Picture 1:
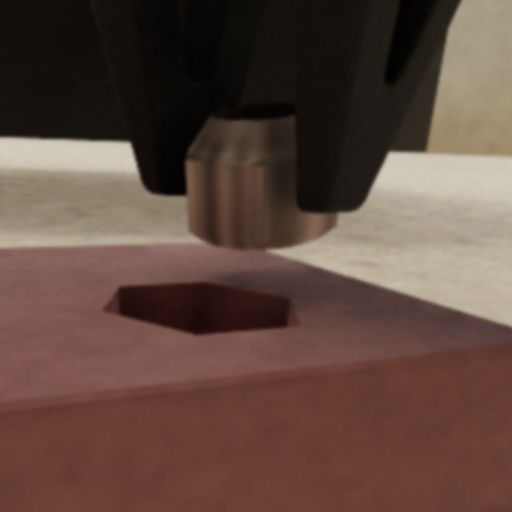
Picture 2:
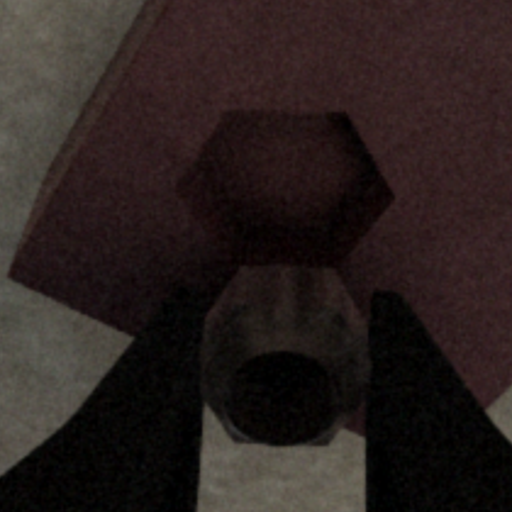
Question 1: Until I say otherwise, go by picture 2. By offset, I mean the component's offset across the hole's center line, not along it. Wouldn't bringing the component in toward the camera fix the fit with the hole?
Yes

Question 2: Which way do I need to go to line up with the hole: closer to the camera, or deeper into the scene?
Closer to the camera.

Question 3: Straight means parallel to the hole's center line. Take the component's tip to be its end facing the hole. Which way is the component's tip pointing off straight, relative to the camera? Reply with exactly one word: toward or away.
away

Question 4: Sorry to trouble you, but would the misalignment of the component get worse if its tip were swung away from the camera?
Yes
